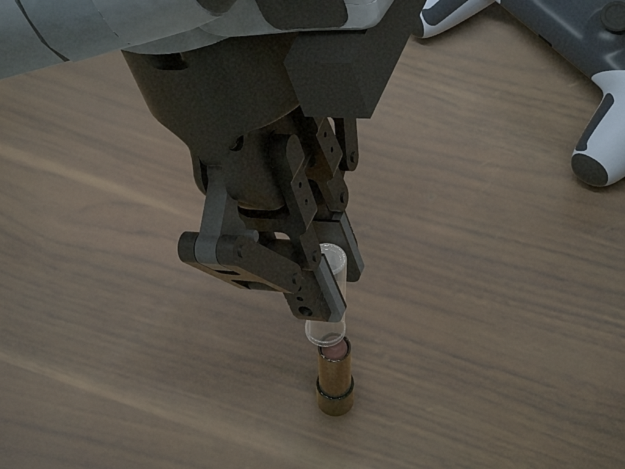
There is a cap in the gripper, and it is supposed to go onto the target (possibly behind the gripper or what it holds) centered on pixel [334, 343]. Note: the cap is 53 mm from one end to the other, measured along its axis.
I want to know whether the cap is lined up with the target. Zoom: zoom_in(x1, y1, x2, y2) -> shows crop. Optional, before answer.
zoom_in(290, 270, 390, 370)
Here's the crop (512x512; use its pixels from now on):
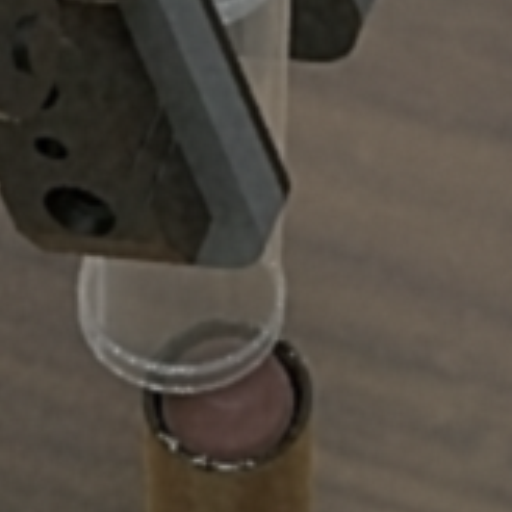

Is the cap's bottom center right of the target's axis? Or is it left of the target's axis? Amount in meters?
0.004 m left

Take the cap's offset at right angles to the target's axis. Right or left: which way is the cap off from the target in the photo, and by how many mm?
Left, 4 mm

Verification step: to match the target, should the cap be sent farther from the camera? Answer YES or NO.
NO

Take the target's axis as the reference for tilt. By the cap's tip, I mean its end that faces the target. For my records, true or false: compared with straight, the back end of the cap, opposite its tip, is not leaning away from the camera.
False

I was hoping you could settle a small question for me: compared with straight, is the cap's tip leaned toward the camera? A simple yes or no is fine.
Yes

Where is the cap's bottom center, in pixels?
(181, 309)

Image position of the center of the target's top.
(227, 378)

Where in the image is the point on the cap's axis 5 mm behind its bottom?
(181, 275)

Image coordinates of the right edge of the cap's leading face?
(284, 308)

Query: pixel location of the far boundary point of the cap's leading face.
(178, 225)

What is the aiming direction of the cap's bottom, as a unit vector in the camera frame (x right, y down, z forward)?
[-0.01, 0.63, 0.78]

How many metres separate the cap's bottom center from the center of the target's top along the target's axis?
0.002 m

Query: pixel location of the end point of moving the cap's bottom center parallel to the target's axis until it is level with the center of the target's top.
(181, 320)

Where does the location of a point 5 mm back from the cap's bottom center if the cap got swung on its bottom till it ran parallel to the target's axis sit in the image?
(180, 283)

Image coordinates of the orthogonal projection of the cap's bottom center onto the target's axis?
(227, 366)
